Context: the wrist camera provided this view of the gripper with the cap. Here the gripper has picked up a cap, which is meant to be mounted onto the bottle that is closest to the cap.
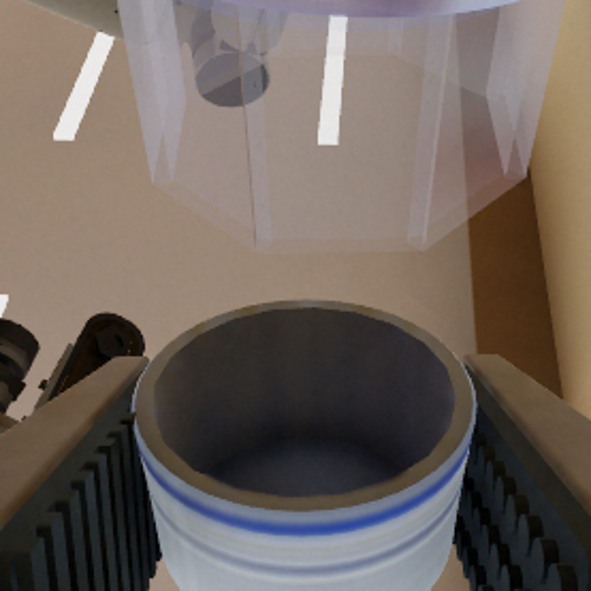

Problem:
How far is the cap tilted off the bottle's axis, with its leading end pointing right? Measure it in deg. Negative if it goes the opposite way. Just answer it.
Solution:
0
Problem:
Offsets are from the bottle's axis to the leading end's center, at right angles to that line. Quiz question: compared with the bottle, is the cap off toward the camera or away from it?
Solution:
Toward it
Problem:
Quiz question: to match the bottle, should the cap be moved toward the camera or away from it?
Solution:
Away from it
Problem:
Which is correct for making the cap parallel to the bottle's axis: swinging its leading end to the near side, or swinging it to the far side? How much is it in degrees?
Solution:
near side, 11 degrees
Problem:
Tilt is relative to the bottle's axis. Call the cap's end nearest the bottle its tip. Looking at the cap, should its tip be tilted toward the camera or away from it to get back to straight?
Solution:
toward
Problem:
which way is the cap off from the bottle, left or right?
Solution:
left
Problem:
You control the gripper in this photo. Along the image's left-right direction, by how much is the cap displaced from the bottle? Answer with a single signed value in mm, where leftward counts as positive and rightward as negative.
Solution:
+3.1 mm
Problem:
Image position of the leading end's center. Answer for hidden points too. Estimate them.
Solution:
(303, 389)
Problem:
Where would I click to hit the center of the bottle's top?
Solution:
(338, 137)
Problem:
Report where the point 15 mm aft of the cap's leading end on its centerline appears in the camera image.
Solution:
(305, 496)
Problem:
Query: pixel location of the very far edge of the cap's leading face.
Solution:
(304, 297)
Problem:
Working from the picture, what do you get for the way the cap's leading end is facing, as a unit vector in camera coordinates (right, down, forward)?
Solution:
[-0.02, -0.73, -0.68]
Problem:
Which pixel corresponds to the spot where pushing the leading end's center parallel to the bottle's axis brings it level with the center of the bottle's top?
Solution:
(296, 153)
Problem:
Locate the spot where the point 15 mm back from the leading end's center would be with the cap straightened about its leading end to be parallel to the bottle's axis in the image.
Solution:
(305, 477)
